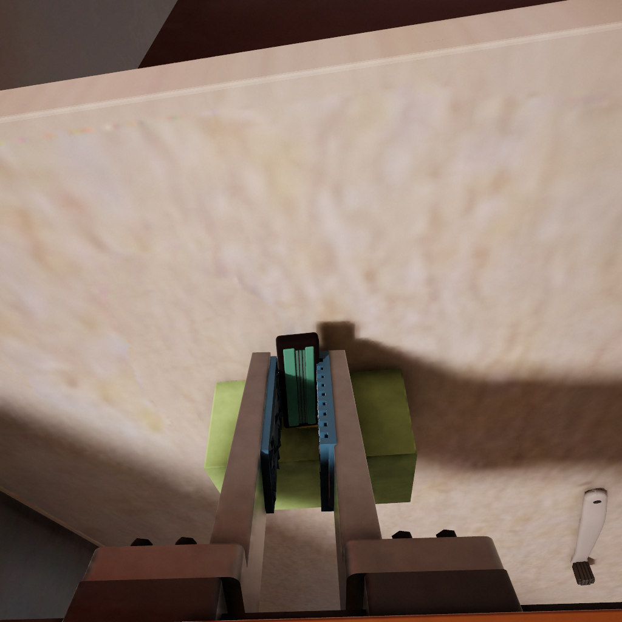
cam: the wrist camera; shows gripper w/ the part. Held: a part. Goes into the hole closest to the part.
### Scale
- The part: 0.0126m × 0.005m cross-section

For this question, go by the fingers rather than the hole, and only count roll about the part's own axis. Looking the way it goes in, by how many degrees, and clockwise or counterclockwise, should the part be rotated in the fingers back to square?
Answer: It should be rotated 6° clockwise back to square.
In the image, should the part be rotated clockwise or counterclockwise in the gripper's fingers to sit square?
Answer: clockwise
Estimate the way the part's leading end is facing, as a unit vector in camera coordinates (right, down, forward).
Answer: [0.02, 0.77, 0.64]
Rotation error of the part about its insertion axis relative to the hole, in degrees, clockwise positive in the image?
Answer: -7
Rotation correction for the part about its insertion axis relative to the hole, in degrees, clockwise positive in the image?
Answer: +7
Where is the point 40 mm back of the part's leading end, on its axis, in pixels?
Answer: [297, 337]
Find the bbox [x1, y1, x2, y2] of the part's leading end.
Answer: [282, 415, 320, 430]
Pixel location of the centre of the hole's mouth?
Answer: [313, 419]
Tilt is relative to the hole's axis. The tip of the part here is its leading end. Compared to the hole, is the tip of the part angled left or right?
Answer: Left.
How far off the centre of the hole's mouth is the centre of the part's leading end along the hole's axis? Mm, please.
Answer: 3.4 mm
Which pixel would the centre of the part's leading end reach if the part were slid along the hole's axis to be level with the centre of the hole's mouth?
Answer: [302, 427]
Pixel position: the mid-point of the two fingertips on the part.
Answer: [299, 382]
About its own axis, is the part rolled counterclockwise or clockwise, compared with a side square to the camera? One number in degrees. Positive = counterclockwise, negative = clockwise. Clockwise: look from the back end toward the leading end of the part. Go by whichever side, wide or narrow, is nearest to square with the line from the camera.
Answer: 4
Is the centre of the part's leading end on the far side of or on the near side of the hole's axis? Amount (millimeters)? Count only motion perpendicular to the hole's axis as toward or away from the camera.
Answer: near side, 2.1 mm
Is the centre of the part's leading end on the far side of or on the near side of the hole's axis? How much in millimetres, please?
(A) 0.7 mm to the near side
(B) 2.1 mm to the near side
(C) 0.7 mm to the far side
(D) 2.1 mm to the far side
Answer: B
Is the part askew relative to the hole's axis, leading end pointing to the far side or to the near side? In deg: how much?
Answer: near side, 7°
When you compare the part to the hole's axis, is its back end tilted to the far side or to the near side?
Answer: far side
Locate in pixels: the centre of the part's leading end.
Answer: [301, 422]
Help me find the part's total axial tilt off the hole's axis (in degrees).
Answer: 10°
